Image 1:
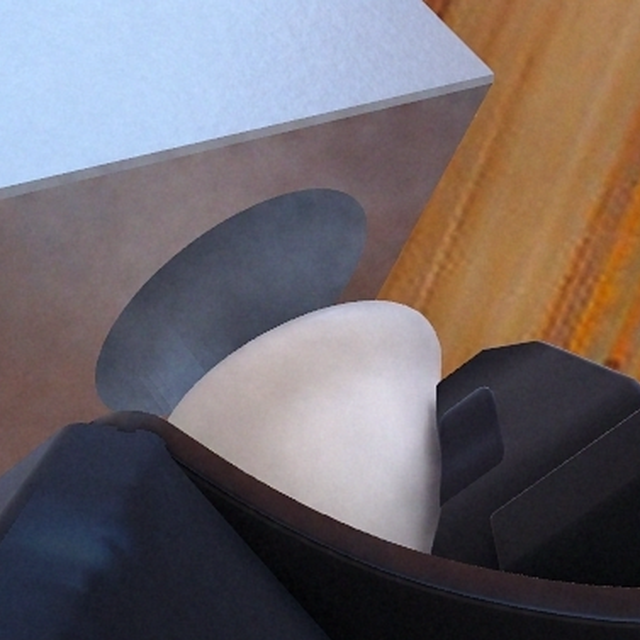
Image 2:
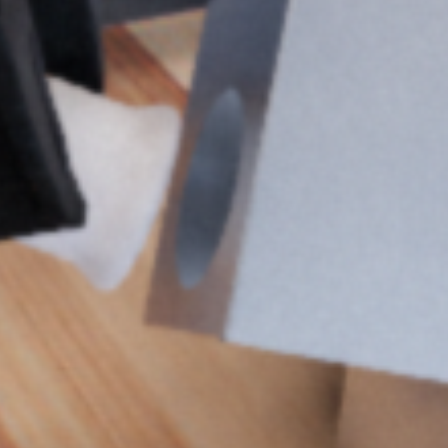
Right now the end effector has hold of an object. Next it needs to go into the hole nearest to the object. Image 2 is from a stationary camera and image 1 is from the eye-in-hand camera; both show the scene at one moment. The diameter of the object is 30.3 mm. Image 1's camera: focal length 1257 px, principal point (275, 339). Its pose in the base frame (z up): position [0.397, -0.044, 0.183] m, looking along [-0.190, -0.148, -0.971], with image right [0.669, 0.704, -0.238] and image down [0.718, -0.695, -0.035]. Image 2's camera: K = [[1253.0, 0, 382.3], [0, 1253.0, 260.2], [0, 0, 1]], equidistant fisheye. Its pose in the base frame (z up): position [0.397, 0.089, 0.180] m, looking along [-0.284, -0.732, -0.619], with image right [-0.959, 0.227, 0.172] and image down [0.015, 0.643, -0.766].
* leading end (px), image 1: (293, 397)
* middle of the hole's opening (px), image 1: (236, 309)
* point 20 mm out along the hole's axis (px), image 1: (358, 467)
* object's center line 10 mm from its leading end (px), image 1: (340, 479)
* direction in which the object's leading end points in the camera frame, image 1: [-0.44, -0.76, 0.48]
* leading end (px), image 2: (143, 201)
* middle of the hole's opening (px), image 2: (207, 188)
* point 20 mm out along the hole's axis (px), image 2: (81, 159)
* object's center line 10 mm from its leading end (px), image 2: (84, 178)
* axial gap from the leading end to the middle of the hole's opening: 8.1 mm
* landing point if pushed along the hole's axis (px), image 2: (193, 212)
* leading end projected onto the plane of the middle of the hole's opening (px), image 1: (248, 337)
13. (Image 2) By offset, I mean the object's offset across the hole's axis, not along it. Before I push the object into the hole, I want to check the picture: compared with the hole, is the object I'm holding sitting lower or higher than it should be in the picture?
lower
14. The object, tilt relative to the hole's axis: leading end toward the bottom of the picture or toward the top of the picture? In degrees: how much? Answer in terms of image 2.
8 degrees down
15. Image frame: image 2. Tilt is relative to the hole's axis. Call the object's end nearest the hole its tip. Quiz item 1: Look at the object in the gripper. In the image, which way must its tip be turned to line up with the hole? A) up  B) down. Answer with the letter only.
A
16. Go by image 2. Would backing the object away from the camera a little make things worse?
Yes
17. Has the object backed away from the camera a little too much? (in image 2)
Yes
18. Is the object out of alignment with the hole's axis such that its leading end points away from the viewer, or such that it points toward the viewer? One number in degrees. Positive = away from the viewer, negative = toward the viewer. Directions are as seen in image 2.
-1
